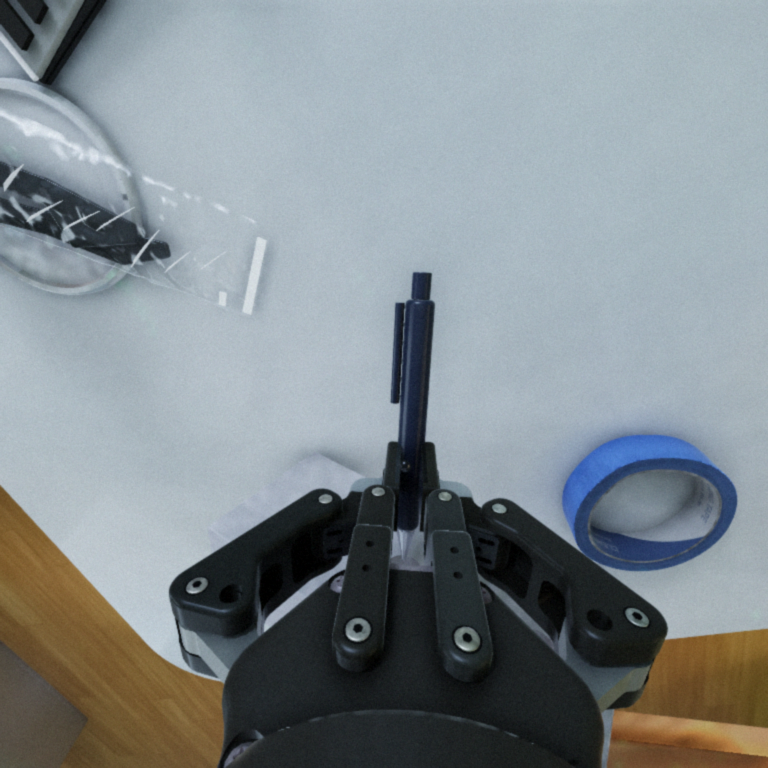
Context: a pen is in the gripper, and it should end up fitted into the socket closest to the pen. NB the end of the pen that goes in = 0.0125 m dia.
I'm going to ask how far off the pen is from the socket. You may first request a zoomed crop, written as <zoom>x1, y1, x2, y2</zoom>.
<zoom>340, 460, 490, 610</zoom>
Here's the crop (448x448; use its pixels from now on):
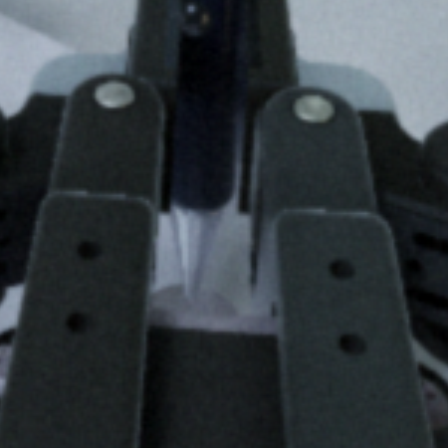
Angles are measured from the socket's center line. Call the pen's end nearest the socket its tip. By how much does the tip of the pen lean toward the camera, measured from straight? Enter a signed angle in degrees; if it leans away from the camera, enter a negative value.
12°
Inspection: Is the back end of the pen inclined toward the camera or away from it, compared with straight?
The back end is inclined 12° away from the camera.
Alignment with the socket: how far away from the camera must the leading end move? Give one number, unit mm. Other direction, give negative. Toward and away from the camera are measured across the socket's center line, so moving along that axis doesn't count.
-3
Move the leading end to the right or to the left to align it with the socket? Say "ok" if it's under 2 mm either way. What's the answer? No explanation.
ok
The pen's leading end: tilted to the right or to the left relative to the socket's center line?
right
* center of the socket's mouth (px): (190, 329)
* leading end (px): (190, 296)
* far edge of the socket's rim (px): (196, 284)
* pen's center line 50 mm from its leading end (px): (208, 21)
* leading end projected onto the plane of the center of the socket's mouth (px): (188, 314)
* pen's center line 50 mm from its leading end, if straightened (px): (220, 62)
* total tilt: 13°
